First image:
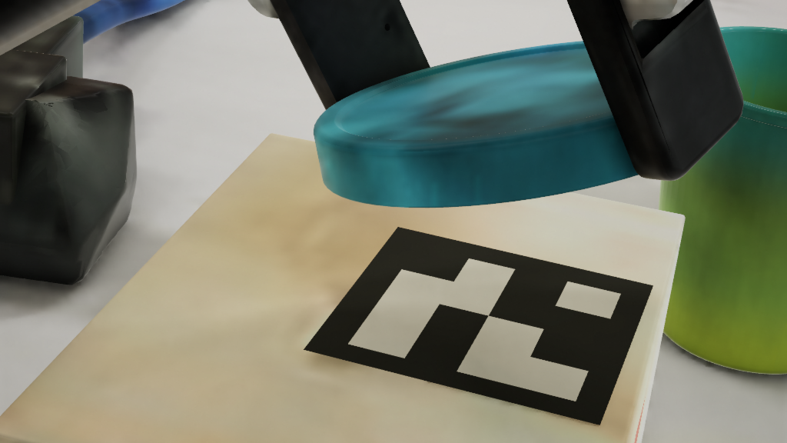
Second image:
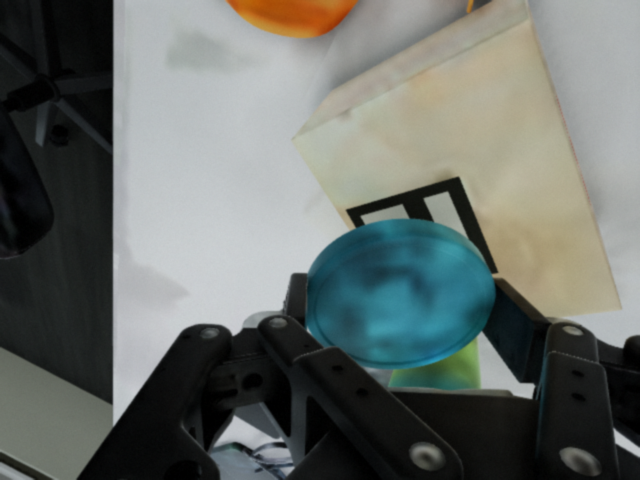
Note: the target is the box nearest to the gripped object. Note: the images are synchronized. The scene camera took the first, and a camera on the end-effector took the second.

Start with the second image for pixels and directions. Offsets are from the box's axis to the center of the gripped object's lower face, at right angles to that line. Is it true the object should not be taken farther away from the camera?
Yes
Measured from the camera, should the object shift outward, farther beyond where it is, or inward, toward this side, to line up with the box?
Inward
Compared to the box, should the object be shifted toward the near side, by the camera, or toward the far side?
Toward the near side, 9.7 mm.
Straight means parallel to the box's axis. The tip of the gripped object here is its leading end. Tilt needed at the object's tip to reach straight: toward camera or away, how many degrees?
Toward, 4°
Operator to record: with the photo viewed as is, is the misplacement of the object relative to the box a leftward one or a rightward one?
Leftward
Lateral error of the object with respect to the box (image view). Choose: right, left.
Left
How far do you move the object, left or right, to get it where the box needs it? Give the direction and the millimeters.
18.9 mm right
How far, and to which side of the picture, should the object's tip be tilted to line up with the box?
18° to the right
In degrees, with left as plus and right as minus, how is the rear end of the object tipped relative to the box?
-18°
